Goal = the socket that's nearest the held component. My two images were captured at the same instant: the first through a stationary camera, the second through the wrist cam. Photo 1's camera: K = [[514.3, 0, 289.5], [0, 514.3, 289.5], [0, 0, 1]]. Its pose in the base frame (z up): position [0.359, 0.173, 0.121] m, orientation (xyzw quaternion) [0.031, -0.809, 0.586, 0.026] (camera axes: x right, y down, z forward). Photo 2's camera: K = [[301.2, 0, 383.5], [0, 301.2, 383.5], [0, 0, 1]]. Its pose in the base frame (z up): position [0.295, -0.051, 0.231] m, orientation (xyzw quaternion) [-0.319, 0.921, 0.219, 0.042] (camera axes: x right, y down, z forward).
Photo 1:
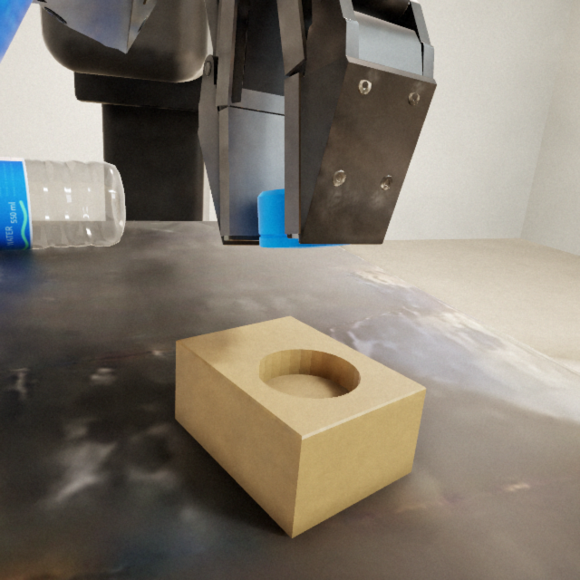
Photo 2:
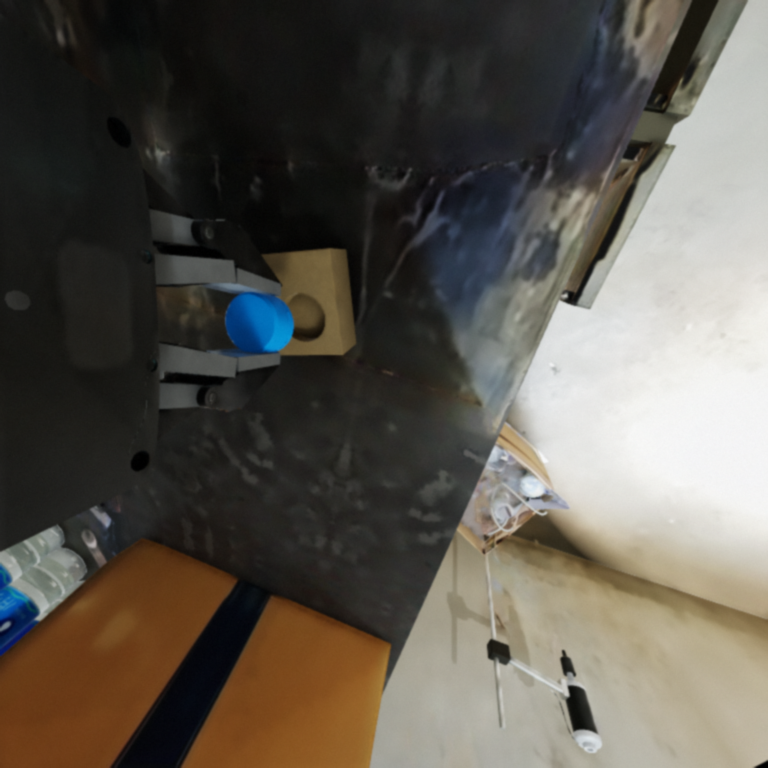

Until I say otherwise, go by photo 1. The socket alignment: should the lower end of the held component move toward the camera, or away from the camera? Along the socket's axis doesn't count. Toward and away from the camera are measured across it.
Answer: Toward

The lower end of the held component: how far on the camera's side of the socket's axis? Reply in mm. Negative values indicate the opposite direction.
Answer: -2.9

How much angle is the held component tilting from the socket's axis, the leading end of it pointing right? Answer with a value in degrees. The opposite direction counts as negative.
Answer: 8

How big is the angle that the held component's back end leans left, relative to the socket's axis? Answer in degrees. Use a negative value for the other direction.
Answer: 8

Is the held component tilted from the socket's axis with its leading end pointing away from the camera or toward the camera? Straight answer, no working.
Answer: Toward
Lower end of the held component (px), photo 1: (312, 245)
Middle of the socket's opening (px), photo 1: (308, 371)
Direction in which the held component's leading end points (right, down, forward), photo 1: [0.06, 0.99, 0.14]
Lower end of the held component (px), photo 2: (268, 324)
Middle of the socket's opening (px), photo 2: (302, 318)
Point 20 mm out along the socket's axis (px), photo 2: (286, 324)
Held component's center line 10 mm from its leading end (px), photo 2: (256, 323)
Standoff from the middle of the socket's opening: 38.3 mm
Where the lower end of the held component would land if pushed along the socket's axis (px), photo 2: (301, 312)
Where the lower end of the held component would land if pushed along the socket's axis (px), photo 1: (301, 366)
